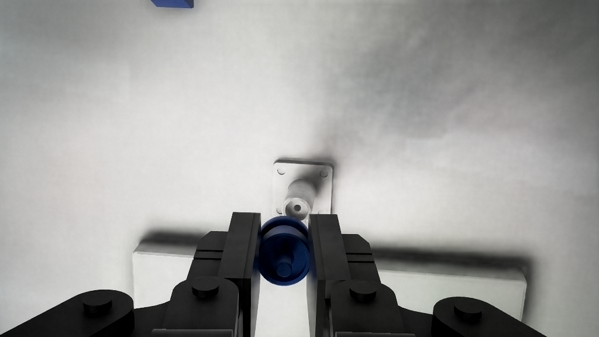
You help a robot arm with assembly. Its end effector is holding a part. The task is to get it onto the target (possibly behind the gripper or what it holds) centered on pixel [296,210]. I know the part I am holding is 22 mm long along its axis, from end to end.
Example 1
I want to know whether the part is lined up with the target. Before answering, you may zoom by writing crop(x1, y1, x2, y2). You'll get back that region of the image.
crop(200, 190, 340, 330)
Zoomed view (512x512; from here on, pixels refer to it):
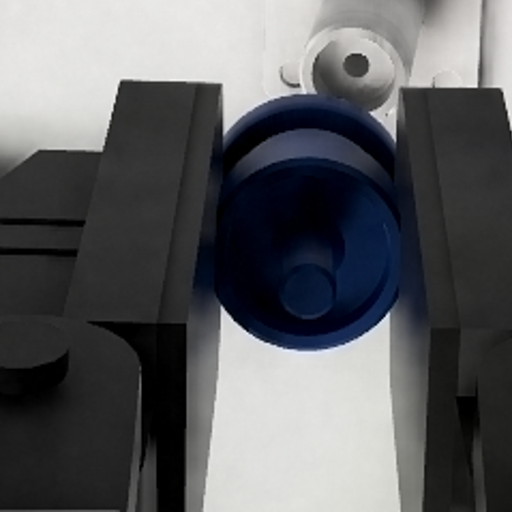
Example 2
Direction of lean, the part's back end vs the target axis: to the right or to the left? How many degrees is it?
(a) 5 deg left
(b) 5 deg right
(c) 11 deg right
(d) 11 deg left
b
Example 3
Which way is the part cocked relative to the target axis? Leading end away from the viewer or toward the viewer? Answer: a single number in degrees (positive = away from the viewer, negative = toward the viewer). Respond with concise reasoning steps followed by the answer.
If it were straight, the part would be seen about 25° from end-on
It's seen about 17° from end-on
Its back end leans 25 - 17 = 8° toward the viewer, so its leading end points away from the viewer
Final answer: 8
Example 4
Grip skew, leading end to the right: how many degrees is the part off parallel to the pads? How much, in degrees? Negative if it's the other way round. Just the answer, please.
0
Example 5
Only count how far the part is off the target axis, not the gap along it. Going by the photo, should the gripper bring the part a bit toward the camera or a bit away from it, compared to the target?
A bit toward the camera, 3.5 mm.
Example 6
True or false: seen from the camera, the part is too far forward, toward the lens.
False
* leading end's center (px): (307,189)
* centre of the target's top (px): (353,76)
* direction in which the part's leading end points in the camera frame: [-0.02, -0.19, 0.98]
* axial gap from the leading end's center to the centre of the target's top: 13.8 mm
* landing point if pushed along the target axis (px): (330,114)
